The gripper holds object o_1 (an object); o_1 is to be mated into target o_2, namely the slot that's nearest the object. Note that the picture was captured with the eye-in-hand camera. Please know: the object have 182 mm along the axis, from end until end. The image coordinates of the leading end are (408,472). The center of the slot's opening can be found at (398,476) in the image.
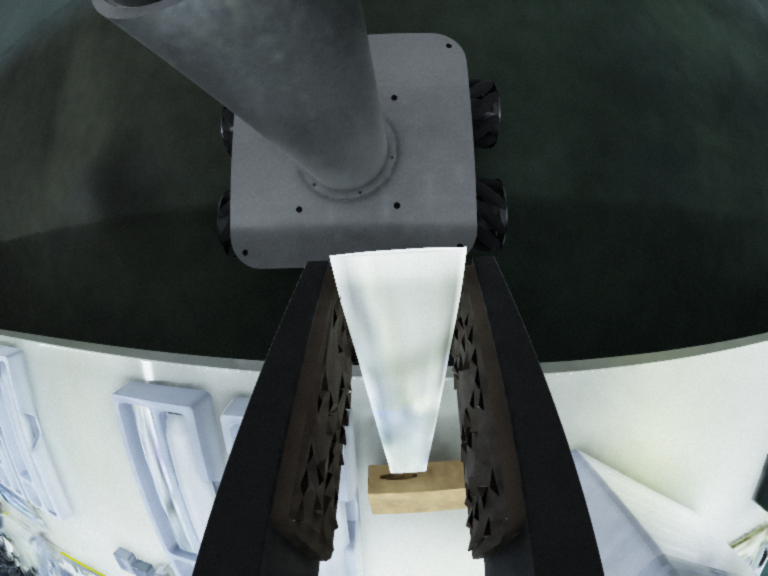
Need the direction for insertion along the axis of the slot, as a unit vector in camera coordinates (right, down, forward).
[0.06, 0.84, 0.54]
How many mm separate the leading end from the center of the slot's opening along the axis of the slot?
6.2 mm
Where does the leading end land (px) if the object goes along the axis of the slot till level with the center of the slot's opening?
(408,476)
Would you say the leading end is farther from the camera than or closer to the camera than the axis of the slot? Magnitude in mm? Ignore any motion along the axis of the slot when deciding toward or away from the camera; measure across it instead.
0.4 mm closer
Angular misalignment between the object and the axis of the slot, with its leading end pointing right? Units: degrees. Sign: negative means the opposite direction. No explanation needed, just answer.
1
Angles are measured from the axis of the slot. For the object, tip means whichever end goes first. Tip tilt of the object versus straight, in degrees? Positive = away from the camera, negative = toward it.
+18°
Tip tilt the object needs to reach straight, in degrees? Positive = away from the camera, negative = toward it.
-18°
